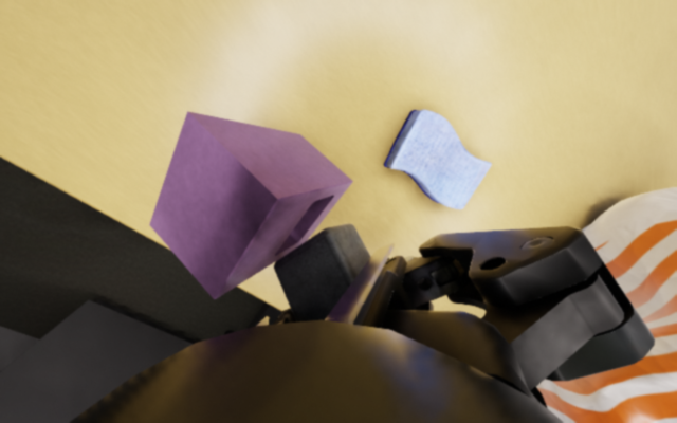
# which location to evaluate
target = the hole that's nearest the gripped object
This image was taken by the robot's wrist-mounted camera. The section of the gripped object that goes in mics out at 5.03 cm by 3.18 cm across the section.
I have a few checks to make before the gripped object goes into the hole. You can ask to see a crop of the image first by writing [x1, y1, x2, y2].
[220, 180, 400, 360]
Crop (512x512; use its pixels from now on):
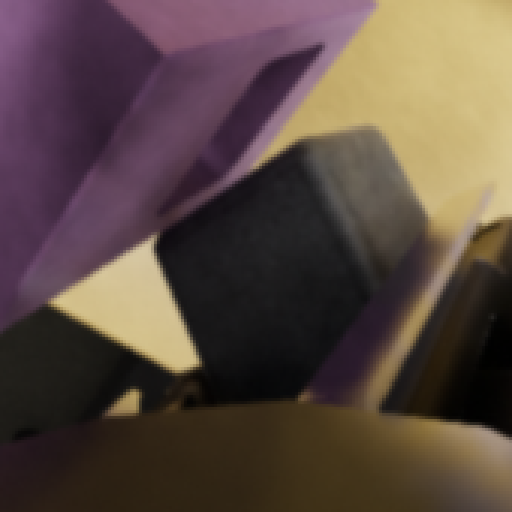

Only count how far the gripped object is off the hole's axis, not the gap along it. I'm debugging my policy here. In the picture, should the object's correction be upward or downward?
Upward

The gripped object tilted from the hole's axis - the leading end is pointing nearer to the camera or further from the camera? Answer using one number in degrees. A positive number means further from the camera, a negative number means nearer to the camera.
+1

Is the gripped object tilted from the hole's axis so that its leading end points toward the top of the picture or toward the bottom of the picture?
Up

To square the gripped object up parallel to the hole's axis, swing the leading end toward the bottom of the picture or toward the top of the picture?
Down

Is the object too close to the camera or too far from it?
Too close

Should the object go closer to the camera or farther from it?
Farther

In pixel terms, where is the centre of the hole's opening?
(242, 128)

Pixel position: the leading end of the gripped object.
(262, 176)

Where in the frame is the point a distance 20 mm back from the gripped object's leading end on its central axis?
(302, 260)

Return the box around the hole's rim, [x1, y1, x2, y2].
[150, 41, 329, 221]

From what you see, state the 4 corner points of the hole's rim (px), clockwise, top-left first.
(265, 62), (329, 41), (226, 176), (150, 221)

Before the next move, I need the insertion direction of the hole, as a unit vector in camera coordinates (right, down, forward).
[-0.72, -0.67, 0.16]

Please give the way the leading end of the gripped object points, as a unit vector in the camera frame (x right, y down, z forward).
[-0.46, -0.86, 0.21]

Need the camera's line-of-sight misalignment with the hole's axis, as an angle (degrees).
77 degrees

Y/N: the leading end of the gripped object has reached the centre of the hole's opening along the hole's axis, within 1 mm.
No

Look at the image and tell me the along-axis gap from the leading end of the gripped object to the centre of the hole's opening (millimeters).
13.8 mm

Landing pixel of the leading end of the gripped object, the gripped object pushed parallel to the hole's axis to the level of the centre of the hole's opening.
(218, 133)

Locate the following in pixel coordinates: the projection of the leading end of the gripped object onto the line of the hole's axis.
(282, 167)
